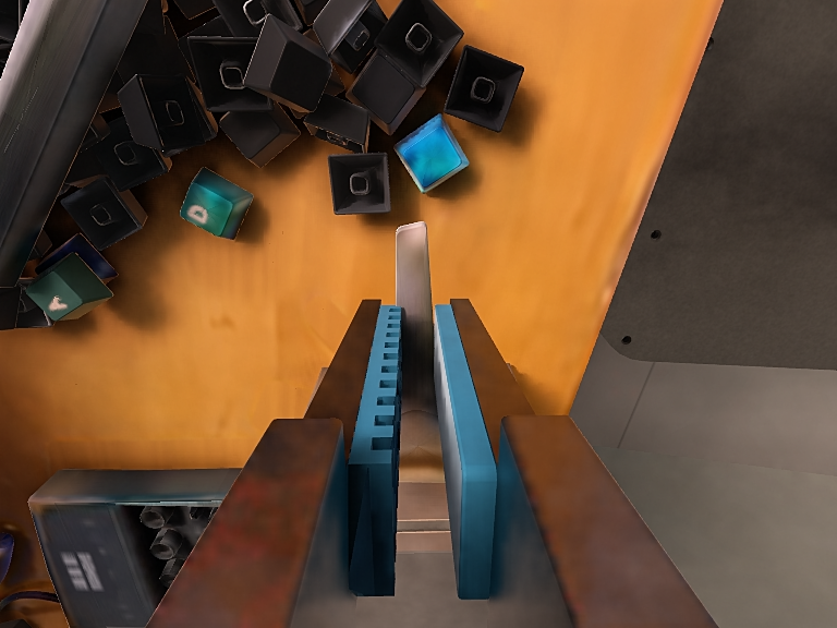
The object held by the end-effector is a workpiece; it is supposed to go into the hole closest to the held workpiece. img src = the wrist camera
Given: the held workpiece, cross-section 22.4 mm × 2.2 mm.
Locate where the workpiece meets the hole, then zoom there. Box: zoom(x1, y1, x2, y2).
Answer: zoom(230, 140, 690, 600)
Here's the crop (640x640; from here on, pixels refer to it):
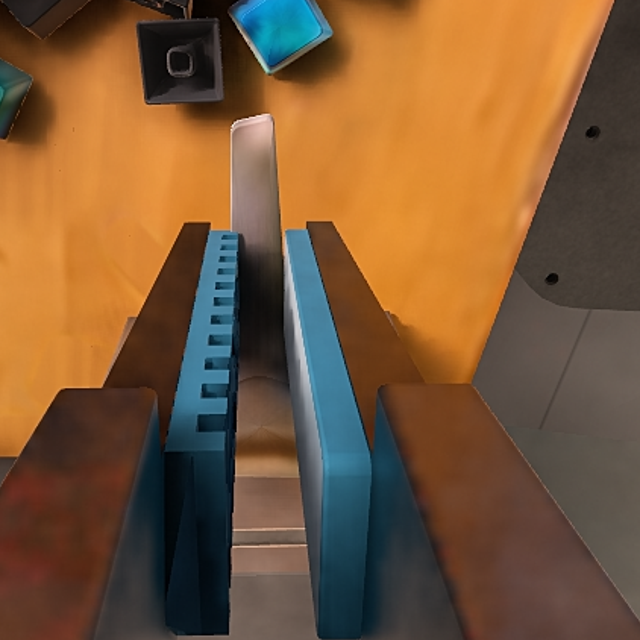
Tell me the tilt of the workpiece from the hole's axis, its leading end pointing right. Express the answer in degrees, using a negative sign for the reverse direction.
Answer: -0.7
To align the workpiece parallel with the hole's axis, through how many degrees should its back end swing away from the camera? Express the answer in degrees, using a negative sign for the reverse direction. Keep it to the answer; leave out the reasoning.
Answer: 1.3
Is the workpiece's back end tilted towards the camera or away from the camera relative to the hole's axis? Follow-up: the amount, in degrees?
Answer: Towards, 1.3°
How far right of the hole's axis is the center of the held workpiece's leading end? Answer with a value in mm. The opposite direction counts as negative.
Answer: 0.3
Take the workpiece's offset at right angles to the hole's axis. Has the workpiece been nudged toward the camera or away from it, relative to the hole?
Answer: Away from it
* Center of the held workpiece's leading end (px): (264, 475)
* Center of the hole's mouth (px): (264, 537)
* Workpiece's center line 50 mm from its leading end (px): (259, 191)
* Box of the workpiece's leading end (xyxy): [198, 469, 330, 482]
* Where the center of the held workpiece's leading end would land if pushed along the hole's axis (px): (265, 530)
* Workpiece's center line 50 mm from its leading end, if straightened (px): (254, 188)
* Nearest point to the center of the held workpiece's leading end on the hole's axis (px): (262, 482)
